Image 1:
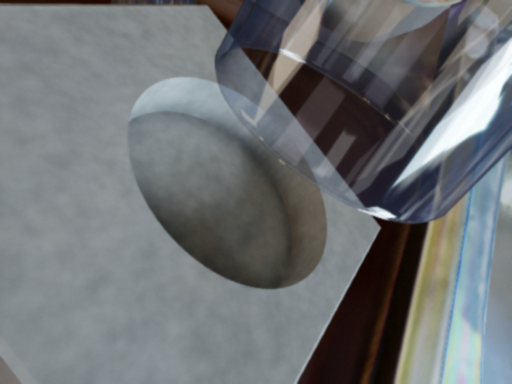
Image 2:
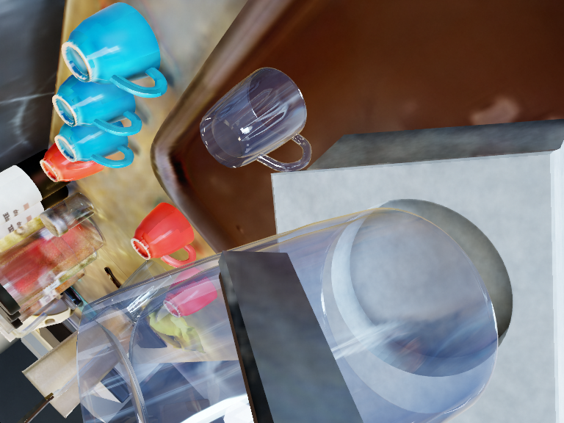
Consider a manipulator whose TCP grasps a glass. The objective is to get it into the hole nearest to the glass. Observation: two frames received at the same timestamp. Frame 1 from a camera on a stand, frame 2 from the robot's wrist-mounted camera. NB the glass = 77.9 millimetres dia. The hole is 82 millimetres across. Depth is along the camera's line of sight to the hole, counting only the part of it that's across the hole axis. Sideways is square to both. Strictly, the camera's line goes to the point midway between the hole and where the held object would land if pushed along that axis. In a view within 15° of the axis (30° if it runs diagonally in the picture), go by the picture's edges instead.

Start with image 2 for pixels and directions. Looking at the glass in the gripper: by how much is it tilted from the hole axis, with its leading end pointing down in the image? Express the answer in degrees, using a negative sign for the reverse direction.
0
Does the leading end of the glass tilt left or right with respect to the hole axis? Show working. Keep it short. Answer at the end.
Leading end at (393, 310)
50 mm back along its center line: (292, 352)
If it were straight, that would be at (325, 369)
The difference has a component of 38.9 px left
At about 3.09 px/mm, that's 38.9 / 3.09 = 12.6 mm
Its rear end leans asin(12.6 / 50) = 15° that way, so its leading end points right
Final answer: Right
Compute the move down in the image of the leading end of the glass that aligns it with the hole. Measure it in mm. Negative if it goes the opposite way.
+3.8
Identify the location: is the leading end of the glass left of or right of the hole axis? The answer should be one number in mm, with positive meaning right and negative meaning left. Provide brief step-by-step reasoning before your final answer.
Leading end at (393, 310), hole at (410, 288)
Gap along the axis ≈ 35.7 mm
Pushed straight in, it lands at (424, 283)
Its miss has a component of 13.9 px right
Scale that way ≈ 2.27 px/mm
Offset = 13.9 / 2.27 = 6.1 mm
Final answer: +6.1
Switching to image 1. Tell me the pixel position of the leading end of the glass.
(334, 123)
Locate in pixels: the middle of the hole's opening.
(242, 172)
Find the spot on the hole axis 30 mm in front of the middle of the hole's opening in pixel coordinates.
(303, 120)
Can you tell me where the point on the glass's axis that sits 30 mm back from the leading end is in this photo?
(403, 29)
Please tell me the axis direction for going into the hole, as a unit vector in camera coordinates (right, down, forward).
[-0.62, 0.49, 0.62]
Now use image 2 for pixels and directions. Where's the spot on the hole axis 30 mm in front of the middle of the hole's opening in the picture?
(383, 310)
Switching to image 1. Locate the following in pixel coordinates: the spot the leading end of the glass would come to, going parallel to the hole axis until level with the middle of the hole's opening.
(258, 184)
